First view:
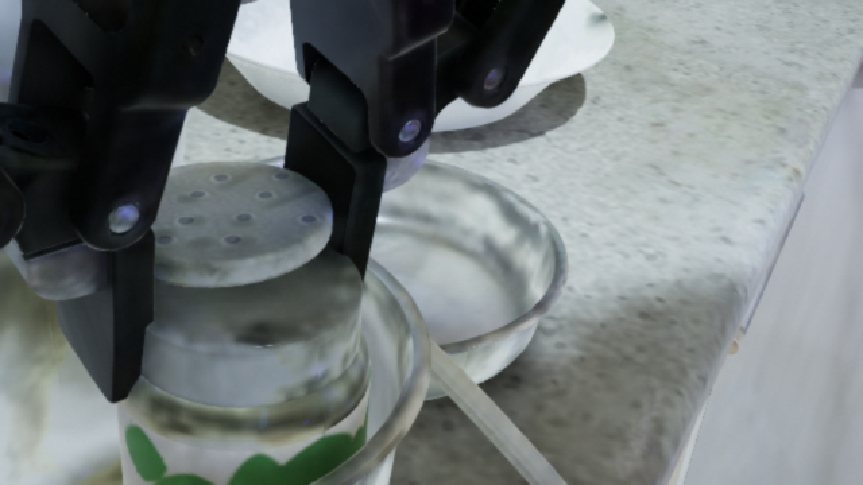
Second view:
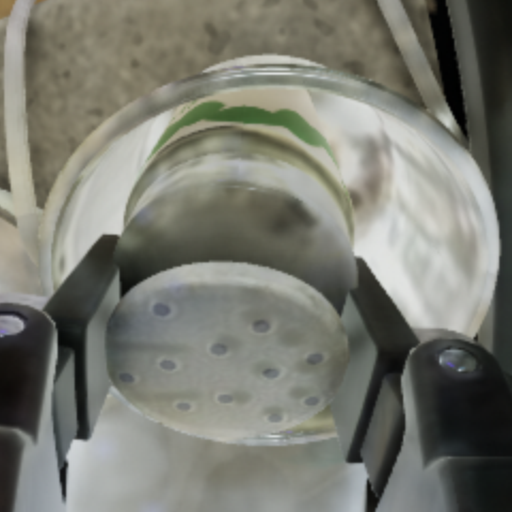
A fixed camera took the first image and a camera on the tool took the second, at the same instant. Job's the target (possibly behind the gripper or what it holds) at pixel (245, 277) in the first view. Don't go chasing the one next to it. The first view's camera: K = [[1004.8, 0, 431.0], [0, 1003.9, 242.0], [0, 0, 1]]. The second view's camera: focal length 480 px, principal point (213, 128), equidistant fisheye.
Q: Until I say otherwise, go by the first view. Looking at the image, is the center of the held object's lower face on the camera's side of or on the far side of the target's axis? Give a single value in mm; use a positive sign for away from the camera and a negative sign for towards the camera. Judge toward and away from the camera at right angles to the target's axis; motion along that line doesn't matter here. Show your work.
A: The first view: leading end at (221, 231), target at (245, 277)
The second view: leading end at (225, 352), target at (232, 295)
Let g be the gap along the axis, d the offset away from the first view's camera, and s the offset to the right in the first view
s ≈ -4.1 mm
In the first view it looks 8.2 mm out along the axis: 0.84 g + 0.54 d + 0.01 s = 8.2
In the second view it looks -0.2 mm across the axis (right is positive): -0.53 d - 0.85 s = -0.2
Solving: g = 5.3 mm, d = 7.0 mm
=> 7.0
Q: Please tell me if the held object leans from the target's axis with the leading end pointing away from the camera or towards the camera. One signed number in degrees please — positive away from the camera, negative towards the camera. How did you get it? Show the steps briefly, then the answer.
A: If it were straight, the held object would be seen about 60° from end-on
It's seen about 61° from end-on
Its rear end leans 61 - 60 = 1° away from the camera, so its leading end points towards the camera
=> -1
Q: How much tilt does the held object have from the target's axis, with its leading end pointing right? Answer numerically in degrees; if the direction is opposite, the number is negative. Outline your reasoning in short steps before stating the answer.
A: Leading end at (221, 231)
10 mm back along its center line: (217, 180)
If it were straight, that would be at (220, 180)
The difference has a component of 2.6 px left
At about 5.98 px/mm, that's 2.6 / 5.98 = 0.4 mm
Its rear end leans asin(0.4 / 10) = 2° that way, so its leading end points right
=> 2
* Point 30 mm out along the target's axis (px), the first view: (245, 118)
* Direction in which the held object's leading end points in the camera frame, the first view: [-0.05, 0.87, 0.49]
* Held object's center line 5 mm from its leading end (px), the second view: (224, 375)
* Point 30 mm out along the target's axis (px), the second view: (216, 448)
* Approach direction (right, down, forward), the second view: [0.09, -0.30, 0.95]
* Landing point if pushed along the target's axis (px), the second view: (228, 331)
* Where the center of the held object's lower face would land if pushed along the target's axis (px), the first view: (221, 256)
